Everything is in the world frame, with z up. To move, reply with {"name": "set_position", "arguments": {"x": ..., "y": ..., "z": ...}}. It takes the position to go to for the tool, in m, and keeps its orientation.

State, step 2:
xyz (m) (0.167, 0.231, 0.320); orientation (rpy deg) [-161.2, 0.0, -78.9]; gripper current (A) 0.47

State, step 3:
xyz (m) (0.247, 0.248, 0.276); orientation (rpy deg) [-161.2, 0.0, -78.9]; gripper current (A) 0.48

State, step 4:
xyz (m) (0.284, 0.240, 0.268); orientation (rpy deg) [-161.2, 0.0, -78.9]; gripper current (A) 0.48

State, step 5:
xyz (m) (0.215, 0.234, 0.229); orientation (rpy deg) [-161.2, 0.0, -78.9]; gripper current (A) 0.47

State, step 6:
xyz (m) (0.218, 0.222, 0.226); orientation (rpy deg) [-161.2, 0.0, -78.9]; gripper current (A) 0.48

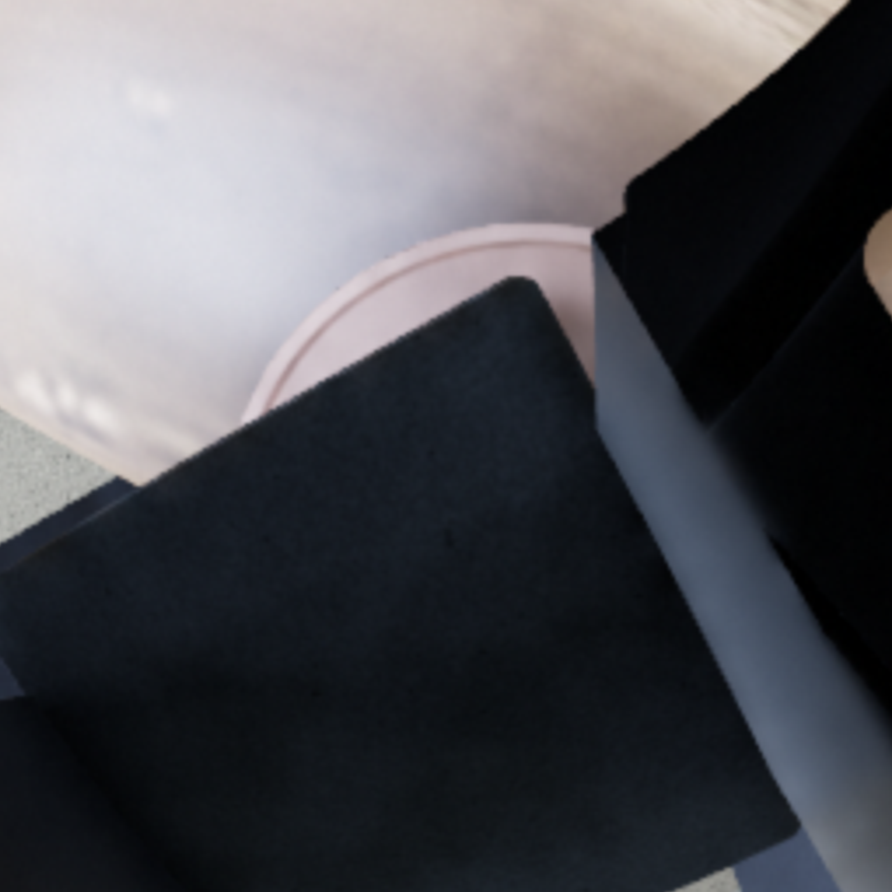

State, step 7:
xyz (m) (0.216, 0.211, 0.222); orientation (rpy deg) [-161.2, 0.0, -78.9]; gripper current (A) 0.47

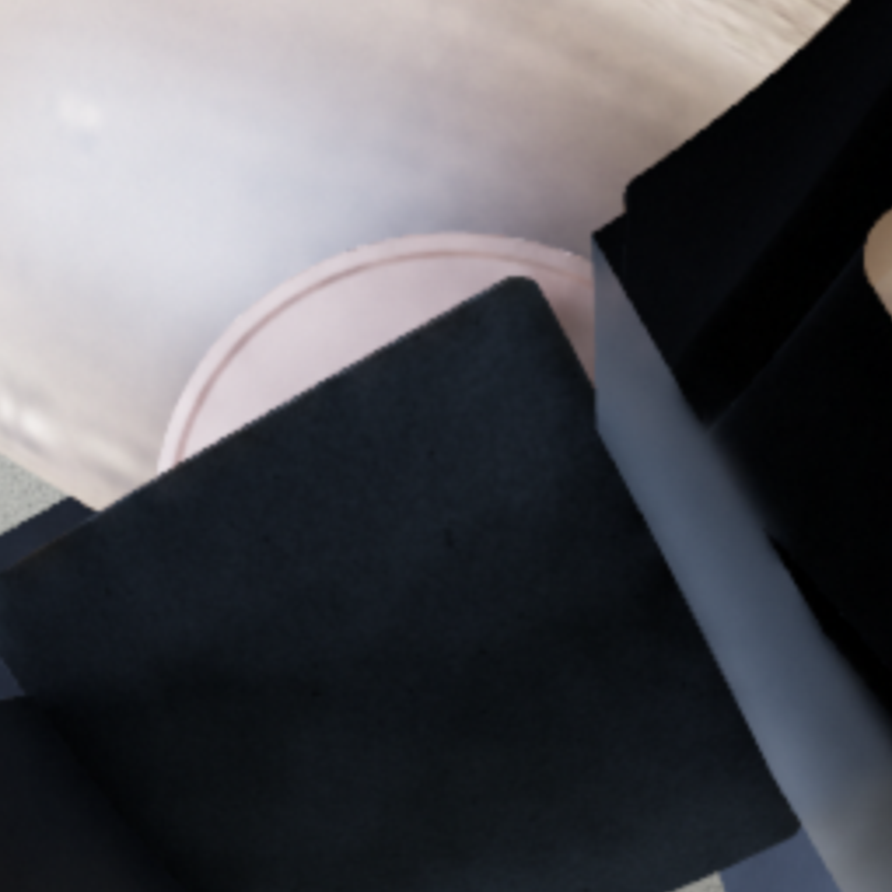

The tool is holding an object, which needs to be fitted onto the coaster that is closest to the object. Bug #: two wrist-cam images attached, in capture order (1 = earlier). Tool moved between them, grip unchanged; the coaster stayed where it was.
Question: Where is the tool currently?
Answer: (0.216, 0.211, 0.222)
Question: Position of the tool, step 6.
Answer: (0.218, 0.222, 0.226)
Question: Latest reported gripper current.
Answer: 0.47 A
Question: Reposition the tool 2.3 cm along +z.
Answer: {"name": "set_position", "arguments": {"x": 0.216, "y": 0.211, "z": 0.245}}
